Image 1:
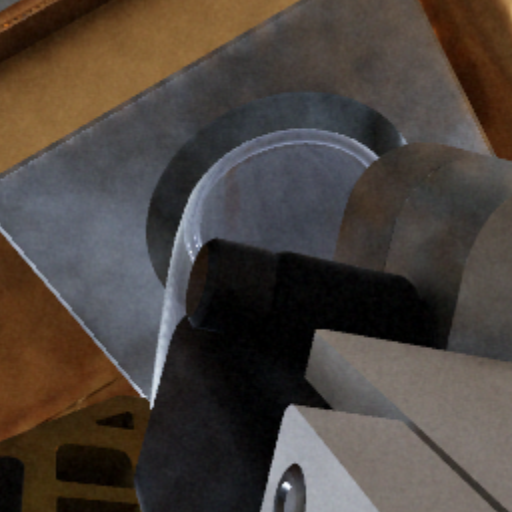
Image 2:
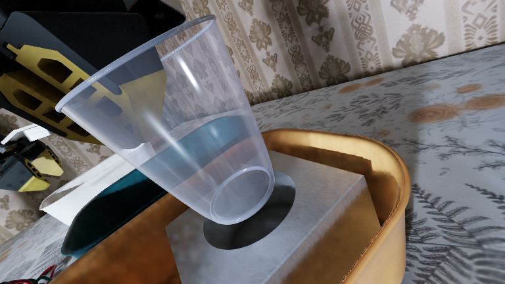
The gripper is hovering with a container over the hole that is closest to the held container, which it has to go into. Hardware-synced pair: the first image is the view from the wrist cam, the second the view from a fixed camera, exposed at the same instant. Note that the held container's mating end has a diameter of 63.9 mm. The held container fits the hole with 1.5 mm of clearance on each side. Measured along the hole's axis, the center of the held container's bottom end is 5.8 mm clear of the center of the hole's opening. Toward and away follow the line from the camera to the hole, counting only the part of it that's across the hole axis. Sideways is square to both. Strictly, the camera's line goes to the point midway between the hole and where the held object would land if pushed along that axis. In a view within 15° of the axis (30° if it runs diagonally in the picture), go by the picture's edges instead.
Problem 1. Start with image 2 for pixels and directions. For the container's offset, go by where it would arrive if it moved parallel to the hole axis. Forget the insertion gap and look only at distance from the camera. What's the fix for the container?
Move it toward the camera.

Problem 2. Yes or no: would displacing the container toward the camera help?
Yes

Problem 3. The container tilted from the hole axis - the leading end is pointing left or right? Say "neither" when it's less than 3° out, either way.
Right

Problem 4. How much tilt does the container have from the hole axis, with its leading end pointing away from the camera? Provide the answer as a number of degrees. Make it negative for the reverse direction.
+2.8

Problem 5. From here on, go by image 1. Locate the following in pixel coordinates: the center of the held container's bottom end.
[289, 215]

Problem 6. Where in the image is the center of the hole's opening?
[287, 215]

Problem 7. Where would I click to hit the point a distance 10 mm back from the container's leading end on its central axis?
[297, 244]

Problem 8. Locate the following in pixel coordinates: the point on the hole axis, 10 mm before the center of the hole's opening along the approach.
[297, 241]

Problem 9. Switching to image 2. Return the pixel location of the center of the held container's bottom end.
[242, 193]

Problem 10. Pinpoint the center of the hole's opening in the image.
[247, 203]

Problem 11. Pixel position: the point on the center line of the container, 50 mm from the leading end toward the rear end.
[198, 135]

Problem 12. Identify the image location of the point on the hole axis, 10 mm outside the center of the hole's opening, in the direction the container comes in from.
[240, 192]

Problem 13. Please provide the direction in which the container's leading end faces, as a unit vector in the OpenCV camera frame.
[0.48, 0.77, 0.42]

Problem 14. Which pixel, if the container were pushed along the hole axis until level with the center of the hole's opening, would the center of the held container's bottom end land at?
[246, 199]

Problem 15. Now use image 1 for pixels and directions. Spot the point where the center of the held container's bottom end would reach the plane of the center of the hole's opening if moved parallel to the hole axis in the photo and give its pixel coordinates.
[284, 200]

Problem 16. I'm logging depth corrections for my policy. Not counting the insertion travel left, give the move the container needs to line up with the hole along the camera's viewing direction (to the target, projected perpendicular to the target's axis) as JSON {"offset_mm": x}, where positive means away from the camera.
{"offset_mm": 5}
